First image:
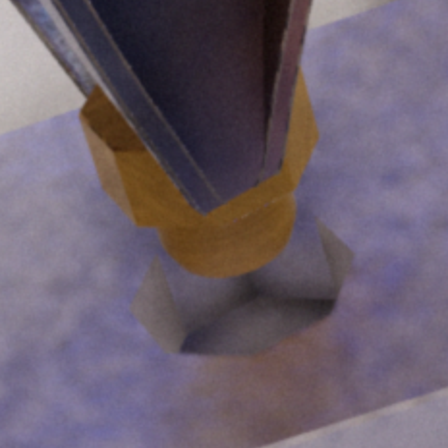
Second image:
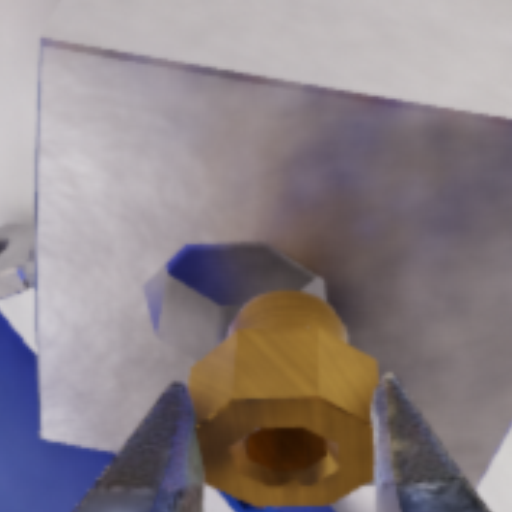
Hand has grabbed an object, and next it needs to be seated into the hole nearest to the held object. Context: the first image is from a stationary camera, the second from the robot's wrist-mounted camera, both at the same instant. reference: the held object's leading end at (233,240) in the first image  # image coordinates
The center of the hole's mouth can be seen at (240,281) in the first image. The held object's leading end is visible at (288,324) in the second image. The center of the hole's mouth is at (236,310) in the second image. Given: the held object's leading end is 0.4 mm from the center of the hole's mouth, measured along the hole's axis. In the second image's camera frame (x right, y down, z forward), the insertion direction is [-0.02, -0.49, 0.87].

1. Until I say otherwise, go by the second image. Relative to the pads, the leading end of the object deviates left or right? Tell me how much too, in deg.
0°

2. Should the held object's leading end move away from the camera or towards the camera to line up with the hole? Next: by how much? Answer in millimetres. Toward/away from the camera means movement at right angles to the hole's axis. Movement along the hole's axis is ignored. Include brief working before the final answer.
The second image: leading end at (288,324), hole at (236,310)
The first image: leading end at (233,240), hole at (240,281)
Let g be the gap along the axis, d the offset away from the second image's camera, and s the offset to the right in the second image
s ≈ 7.0 mm
In the second image it looks 1.2 mm out along the axis: 0.71 g + 0.7 d - 0.03 s = 1.2
In the first image it looks 0.6 mm across the axis (right is positive): 0.99 d - 0.13 s = 0.6
Solving: g = 0.5 mm, d = 1.5 mm
Final answer: towards, 1.5 mm
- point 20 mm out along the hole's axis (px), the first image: (195,141)
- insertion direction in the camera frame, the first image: [0.32, 0.77, 0.55]
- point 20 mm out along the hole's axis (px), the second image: (226,428)
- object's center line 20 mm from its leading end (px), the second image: (285,445)
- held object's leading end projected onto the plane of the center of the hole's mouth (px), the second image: (288,322)
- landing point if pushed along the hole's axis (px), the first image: (234,243)

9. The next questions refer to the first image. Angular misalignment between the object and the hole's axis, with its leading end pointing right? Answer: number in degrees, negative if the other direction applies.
-1
